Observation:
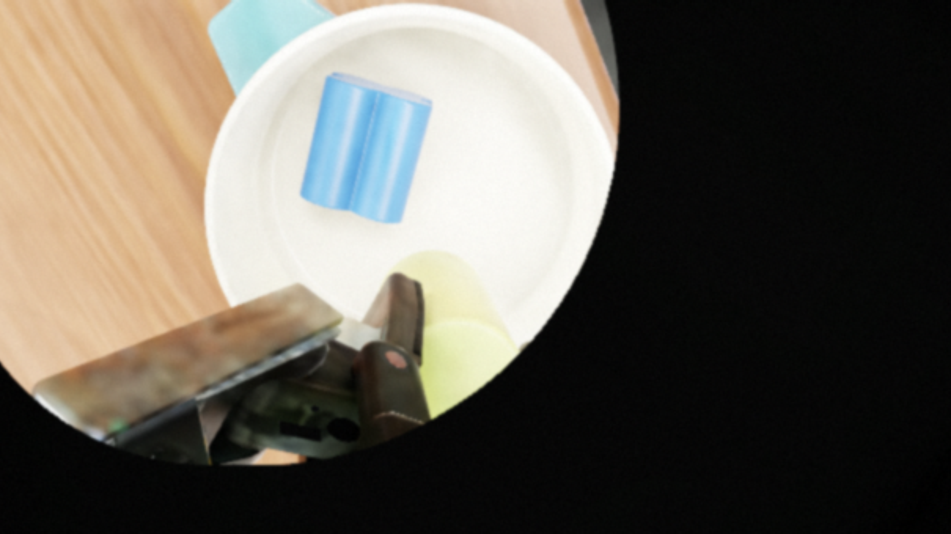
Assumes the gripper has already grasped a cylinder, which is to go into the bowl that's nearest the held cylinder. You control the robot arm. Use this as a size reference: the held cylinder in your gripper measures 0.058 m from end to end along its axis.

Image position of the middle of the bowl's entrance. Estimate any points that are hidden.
x=413, y=226
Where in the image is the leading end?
x=431, y=302
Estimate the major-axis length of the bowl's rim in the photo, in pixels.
399
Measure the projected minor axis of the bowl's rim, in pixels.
390
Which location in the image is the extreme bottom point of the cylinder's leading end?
x=432, y=353
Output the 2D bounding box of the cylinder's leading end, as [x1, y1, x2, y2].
[376, 249, 485, 353]
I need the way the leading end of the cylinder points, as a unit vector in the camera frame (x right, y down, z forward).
[-0.11, -0.34, 0.93]
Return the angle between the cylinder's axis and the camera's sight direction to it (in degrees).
19
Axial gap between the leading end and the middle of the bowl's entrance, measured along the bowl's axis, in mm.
Hard to tell from nearly end-on: roughly 16 to 44 mm. A side view would settle it.
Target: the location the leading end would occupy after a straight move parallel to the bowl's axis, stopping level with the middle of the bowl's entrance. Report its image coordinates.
x=431, y=272
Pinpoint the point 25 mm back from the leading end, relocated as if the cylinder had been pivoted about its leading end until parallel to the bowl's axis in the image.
x=431, y=333
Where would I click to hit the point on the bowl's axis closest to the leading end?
x=411, y=251
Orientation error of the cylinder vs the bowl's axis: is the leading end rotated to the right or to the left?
left
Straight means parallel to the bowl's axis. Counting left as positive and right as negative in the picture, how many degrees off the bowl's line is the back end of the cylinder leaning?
-5°
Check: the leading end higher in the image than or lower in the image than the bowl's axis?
lower
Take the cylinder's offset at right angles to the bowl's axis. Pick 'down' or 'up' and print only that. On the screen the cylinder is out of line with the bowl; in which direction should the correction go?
up
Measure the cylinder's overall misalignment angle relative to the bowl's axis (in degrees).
5
